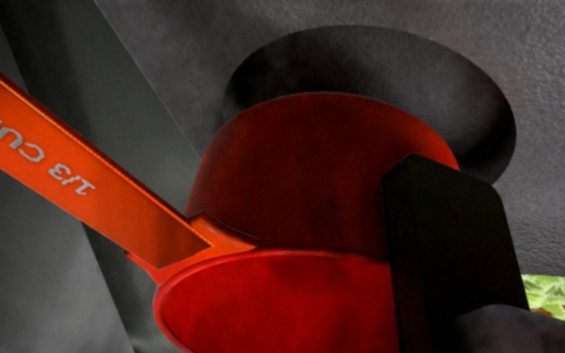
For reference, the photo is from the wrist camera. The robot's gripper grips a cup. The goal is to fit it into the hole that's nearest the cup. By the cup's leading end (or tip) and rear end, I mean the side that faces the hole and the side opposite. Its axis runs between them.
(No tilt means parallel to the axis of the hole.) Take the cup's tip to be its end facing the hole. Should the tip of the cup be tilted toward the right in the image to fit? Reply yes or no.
yes

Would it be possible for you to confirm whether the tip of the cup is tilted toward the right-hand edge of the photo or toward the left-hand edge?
It is tilted toward the left-hand edge.

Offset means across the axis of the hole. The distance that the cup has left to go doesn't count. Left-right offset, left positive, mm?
6 mm

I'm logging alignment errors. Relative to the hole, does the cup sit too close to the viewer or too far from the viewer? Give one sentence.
It sits too far from the viewer.

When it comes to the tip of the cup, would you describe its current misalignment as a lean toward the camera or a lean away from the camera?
Away
